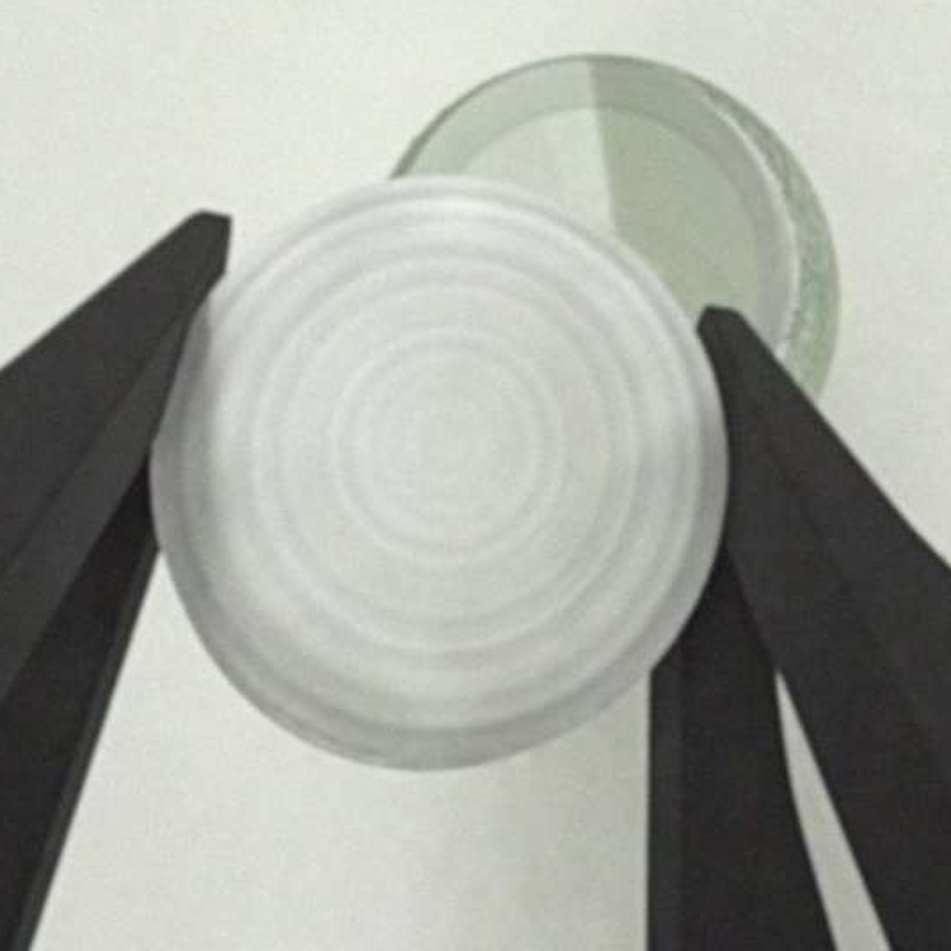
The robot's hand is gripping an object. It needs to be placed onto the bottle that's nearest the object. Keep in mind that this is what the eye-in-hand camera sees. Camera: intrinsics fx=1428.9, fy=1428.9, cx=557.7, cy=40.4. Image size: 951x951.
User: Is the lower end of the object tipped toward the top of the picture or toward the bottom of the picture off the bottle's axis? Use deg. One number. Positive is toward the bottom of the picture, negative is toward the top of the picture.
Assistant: 10.3

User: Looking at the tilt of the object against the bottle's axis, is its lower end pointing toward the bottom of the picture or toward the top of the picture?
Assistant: Down

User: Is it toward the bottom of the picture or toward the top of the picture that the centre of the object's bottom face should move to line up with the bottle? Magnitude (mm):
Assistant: 19.1 mm up

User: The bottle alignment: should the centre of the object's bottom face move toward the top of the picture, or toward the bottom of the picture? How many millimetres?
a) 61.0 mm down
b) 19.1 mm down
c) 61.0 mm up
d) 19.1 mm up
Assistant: d

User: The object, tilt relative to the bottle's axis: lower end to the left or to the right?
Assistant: Left

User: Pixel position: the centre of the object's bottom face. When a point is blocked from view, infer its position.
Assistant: [435, 473]

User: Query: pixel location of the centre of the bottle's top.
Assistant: [583, 245]

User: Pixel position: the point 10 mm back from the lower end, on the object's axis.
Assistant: [445, 449]

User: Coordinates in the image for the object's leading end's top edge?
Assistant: [438, 220]

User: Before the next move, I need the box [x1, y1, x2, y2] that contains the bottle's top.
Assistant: [391, 58, 779, 447]

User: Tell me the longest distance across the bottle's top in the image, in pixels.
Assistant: 392

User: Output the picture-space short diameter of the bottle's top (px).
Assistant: 386

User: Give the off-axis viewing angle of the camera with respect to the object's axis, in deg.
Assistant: 9.9

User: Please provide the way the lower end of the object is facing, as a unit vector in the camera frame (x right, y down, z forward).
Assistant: [-0.14, 0.44, 0.89]

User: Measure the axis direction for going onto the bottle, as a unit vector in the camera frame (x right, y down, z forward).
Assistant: [0.05, 0.27, 0.96]

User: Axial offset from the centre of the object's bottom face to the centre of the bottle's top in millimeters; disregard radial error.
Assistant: Can't tell exactly when looking along the axis: probably 9 to 23 mm. A look from the side would help.

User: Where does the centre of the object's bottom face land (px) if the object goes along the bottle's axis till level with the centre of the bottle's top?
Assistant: [459, 470]

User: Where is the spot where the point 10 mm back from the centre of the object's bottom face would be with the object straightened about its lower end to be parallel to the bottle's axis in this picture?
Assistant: [416, 476]
